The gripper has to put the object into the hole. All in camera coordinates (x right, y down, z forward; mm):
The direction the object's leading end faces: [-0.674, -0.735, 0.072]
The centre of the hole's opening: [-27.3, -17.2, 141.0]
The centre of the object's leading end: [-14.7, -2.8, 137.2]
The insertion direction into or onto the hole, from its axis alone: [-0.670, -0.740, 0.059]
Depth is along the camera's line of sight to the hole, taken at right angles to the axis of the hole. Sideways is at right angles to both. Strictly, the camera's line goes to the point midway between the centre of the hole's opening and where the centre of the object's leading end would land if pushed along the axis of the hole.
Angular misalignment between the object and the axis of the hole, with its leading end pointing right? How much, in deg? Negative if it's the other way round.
0
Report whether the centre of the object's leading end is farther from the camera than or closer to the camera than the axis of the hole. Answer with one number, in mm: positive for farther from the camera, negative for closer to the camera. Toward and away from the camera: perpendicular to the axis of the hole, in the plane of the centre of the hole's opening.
-2.6
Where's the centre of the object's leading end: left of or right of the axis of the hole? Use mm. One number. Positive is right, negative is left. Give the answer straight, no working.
-0.4
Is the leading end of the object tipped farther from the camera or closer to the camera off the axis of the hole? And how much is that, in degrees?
farther, 1°
